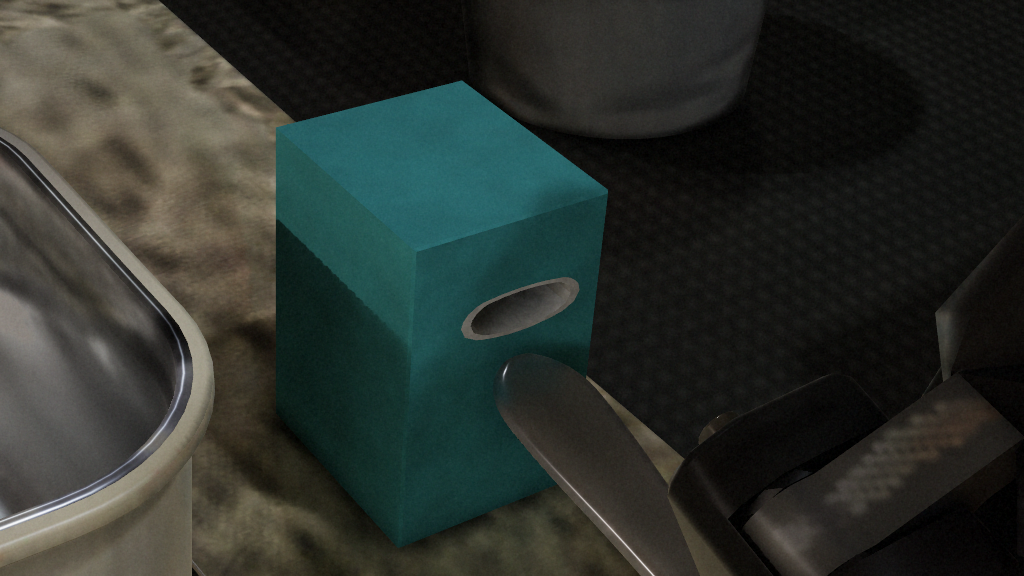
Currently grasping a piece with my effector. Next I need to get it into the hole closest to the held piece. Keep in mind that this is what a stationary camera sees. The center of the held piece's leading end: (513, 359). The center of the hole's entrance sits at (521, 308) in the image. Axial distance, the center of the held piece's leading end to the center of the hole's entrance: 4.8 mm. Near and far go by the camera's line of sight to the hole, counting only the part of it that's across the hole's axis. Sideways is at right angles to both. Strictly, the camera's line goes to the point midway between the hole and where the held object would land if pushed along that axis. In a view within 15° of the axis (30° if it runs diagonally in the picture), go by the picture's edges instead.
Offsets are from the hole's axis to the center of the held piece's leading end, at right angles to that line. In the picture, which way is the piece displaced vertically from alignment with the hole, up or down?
Down

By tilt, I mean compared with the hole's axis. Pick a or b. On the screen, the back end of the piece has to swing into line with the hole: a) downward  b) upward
b

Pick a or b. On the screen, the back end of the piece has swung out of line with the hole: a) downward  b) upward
a

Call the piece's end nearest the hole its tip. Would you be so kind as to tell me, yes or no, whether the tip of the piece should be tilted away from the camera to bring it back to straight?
Yes

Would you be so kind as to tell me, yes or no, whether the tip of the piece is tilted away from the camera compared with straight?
No

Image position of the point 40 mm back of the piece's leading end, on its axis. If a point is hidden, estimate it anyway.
(641, 523)

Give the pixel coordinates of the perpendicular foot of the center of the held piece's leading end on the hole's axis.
(537, 322)

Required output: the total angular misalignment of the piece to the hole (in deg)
12 degrees
